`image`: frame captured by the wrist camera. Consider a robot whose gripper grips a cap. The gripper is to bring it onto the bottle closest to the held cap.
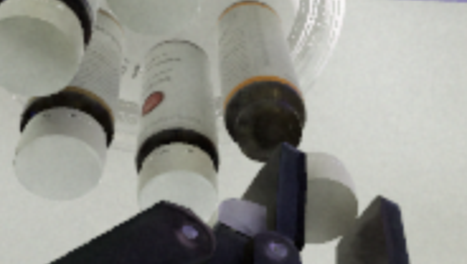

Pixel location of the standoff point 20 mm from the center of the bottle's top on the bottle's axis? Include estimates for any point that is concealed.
[277, 180]
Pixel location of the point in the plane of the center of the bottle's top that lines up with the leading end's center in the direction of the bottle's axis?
[304, 153]
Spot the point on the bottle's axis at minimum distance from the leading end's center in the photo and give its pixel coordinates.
[275, 166]
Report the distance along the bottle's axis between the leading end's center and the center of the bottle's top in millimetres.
14.2 mm
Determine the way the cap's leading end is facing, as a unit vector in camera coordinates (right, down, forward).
[-0.19, -0.50, 0.85]
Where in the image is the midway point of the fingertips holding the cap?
[320, 196]
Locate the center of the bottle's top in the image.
[269, 136]
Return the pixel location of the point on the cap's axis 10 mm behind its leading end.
[316, 204]
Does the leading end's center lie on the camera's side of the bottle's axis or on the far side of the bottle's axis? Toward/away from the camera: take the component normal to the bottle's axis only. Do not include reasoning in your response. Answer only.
far side
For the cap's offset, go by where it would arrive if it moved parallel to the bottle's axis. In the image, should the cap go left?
Yes
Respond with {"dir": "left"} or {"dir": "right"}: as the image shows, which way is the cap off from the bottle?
{"dir": "right"}
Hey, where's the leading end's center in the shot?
[312, 183]
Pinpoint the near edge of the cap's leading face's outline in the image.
[305, 151]
